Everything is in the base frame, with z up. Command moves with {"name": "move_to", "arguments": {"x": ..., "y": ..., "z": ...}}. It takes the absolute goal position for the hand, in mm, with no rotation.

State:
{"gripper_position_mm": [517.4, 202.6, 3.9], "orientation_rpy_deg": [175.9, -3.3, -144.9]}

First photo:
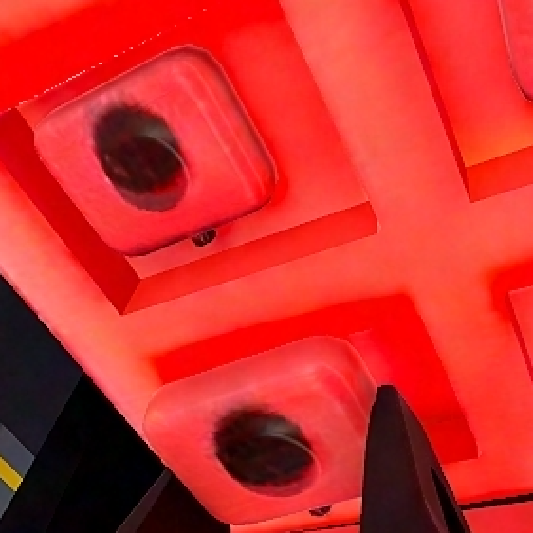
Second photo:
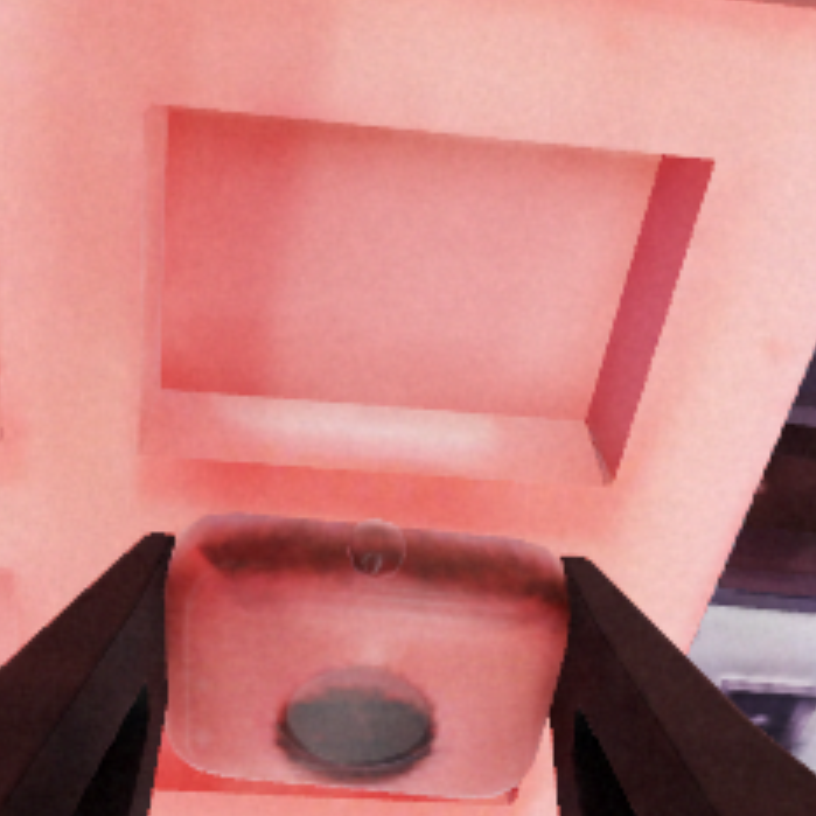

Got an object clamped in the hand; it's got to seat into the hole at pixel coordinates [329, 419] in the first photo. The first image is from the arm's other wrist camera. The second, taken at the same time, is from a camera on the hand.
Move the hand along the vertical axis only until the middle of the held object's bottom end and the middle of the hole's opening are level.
{"name": "move_to", "arguments": {"x": 517.4, "y": 202.6, "z": -18.7}}
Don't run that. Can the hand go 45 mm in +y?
{"name": "move_to", "arguments": {"x": 517.4, "y": 247.6, "z": 3.9}}
